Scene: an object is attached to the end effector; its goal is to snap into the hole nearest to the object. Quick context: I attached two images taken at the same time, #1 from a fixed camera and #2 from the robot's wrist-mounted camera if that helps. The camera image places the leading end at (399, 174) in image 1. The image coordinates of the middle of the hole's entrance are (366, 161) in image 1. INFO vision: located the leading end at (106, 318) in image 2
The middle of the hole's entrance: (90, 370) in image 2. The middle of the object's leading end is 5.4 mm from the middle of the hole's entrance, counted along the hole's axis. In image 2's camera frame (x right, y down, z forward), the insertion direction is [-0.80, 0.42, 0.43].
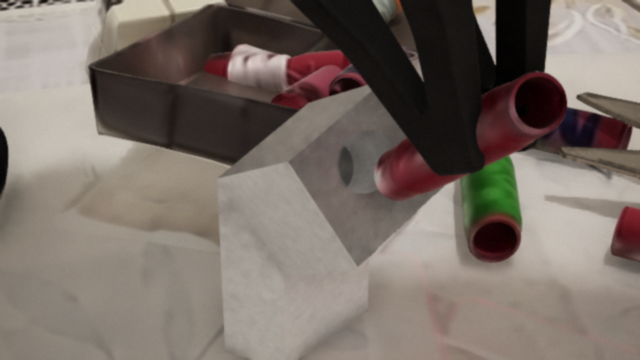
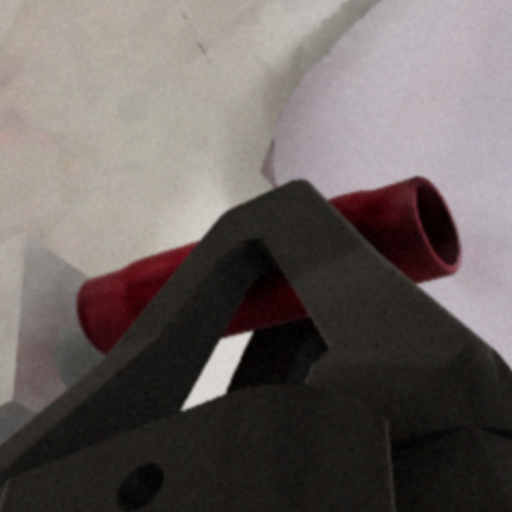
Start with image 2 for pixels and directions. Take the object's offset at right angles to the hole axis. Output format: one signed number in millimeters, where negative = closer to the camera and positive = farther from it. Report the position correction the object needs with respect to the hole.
-2.1
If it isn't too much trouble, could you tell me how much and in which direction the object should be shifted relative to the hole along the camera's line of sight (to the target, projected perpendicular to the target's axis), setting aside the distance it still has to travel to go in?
2.1 mm toward the camera
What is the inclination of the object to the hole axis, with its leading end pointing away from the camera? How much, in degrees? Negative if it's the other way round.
6
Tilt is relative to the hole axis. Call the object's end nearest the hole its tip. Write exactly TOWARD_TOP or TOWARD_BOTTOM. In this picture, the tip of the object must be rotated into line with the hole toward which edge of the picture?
TOWARD_BOTTOM
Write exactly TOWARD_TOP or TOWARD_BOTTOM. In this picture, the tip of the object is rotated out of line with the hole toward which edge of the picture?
TOWARD_TOP
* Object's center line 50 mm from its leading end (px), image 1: (518, 112)
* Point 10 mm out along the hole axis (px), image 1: (390, 156)
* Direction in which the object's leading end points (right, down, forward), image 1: [-0.43, 0.25, 0.87]
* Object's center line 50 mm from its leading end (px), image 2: (388, 238)
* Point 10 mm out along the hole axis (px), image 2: (139, 348)
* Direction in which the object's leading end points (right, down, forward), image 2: [-0.80, 0.28, 0.53]
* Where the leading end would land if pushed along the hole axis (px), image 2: (81, 331)
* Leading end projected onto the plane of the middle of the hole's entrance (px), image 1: (386, 176)
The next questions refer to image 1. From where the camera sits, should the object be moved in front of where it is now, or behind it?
in front
